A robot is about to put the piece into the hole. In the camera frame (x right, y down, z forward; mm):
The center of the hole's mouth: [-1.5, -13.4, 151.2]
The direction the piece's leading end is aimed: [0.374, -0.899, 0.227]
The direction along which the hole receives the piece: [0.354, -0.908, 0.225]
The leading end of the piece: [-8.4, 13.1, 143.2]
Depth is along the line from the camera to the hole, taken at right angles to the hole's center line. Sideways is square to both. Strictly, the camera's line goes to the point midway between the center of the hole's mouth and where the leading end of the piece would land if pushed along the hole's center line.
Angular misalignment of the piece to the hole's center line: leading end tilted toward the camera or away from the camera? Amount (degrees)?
0.1° away
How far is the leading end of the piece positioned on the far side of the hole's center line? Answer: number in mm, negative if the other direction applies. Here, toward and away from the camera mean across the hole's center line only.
-2
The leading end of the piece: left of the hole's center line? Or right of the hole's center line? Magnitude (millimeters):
3 mm right
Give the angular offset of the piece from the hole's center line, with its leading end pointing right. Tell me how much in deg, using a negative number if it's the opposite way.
+1.2
